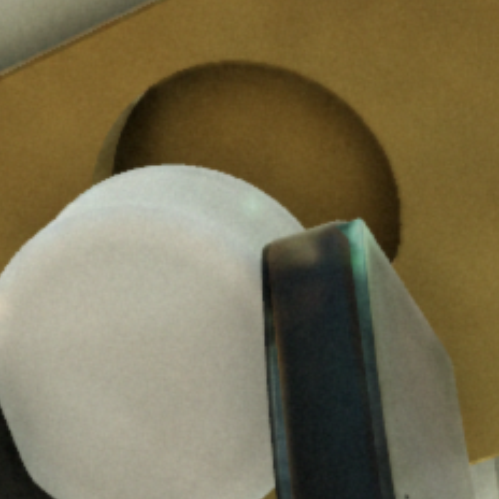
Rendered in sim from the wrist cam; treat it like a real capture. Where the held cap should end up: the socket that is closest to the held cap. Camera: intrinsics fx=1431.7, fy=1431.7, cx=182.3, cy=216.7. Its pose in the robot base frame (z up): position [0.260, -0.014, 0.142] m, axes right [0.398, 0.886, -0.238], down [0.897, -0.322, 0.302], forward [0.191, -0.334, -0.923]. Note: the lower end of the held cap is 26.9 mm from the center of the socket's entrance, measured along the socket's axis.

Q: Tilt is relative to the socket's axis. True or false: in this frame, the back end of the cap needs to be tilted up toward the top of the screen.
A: False
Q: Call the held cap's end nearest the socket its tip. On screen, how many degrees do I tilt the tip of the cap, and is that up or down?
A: 4°, up
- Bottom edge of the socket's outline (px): (239, 362)
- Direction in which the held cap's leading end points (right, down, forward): [0.24, -0.24, 0.94]
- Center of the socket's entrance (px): (241, 216)
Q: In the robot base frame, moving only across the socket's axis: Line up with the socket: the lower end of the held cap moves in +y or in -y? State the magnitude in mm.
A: -y, 0.4 mm
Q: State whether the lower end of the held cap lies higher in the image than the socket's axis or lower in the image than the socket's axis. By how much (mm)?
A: Lower, 0.3 mm
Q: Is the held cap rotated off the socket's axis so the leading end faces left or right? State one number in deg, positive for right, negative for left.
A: 0
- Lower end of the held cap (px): (181, 322)
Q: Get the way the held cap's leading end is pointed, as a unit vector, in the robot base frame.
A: [0.06, -0.03, -1.00]
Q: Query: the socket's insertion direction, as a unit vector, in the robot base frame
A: [0.00, 0.00, -1.00]
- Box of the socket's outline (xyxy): [90, 60, 400, 361]
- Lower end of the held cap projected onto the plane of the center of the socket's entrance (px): (247, 220)
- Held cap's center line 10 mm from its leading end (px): (148, 364)
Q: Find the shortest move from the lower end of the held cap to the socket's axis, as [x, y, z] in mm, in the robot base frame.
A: [-0.6, -0.4, 0.0]
